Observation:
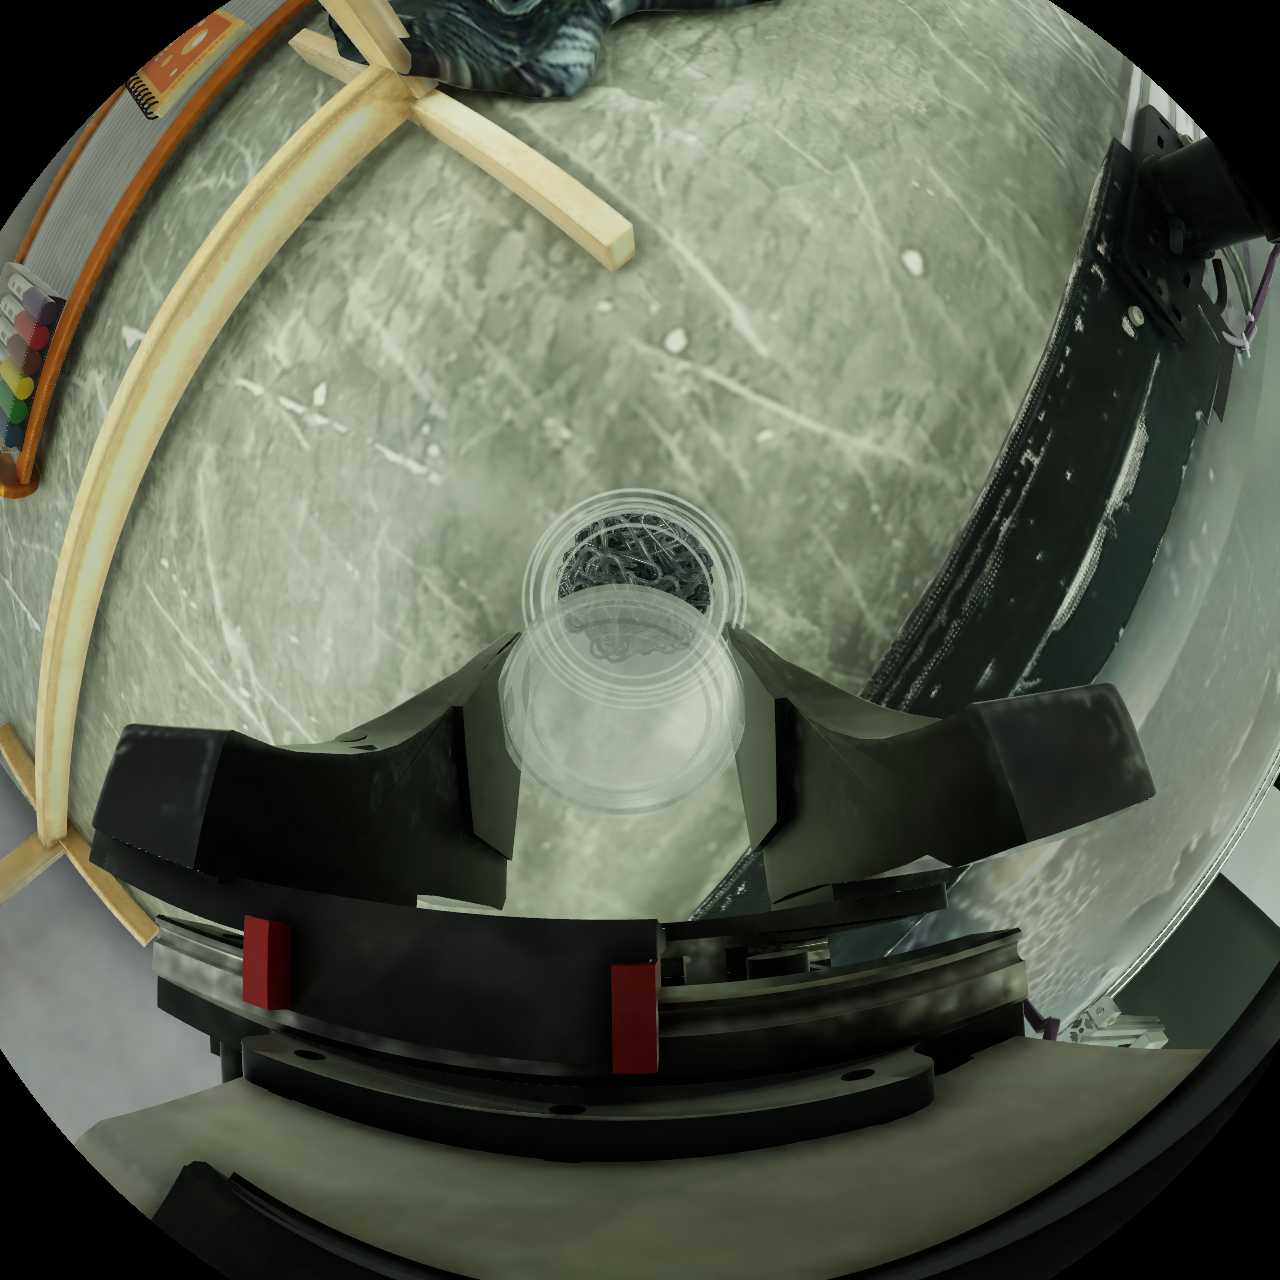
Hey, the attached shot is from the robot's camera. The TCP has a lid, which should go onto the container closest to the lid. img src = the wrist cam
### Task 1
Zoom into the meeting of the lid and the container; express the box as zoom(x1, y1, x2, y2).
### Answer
zoom(410, 430, 900, 920)
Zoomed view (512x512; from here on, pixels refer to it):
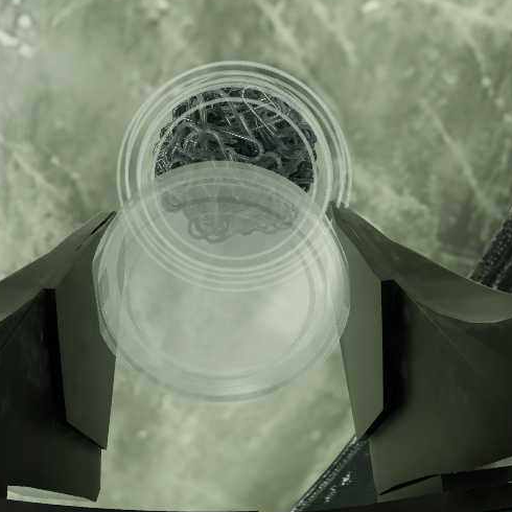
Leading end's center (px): (221, 280)
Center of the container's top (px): (233, 182)
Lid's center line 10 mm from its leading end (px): (219, 299)
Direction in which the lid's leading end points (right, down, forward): [0.00, -0.33, 0.94]
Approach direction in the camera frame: [0.01, -0.27, 0.96]
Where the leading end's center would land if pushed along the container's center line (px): (223, 264)
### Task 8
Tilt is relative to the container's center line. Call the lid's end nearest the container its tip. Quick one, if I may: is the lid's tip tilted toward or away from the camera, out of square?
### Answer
Toward
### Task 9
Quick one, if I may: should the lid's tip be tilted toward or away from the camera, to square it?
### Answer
Away
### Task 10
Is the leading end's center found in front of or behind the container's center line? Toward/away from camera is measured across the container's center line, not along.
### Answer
Behind
